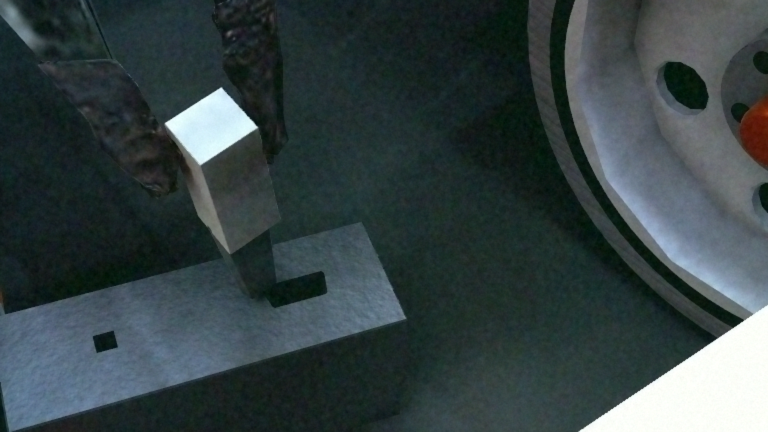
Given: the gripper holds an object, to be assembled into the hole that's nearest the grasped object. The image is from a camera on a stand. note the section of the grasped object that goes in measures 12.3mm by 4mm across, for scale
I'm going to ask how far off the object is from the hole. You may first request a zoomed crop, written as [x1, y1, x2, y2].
[140, 60, 410, 330]
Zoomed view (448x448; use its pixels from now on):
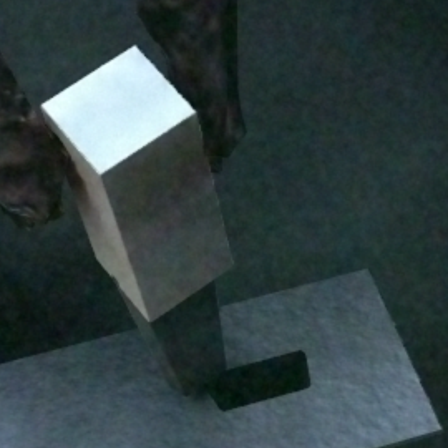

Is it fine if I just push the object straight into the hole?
Not yet. Tilt the object's rear end 5° to the right and 10° away from the viewer, pivoting on its bottom. Turn it 18° clockwise, as seen from its rear end. Move the object 8.2 mm to the right. Then slide it straight in.

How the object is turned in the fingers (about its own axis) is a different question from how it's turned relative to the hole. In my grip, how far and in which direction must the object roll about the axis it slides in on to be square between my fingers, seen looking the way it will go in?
16° clockwise

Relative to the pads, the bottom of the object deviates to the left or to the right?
left

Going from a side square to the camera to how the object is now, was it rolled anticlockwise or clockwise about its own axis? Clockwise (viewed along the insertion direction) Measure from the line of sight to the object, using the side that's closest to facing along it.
anticlockwise
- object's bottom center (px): (200, 376)
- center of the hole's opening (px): (259, 381)
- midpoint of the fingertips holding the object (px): (147, 193)
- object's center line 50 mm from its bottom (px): (141, 186)
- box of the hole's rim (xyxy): [202, 350, 309, 410]
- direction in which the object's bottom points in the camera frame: [0.04, 0.50, 0.87]
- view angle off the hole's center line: 36°
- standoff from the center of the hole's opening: 2.1 mm
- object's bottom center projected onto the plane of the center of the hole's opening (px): (200, 385)
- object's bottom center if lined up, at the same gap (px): (259, 372)
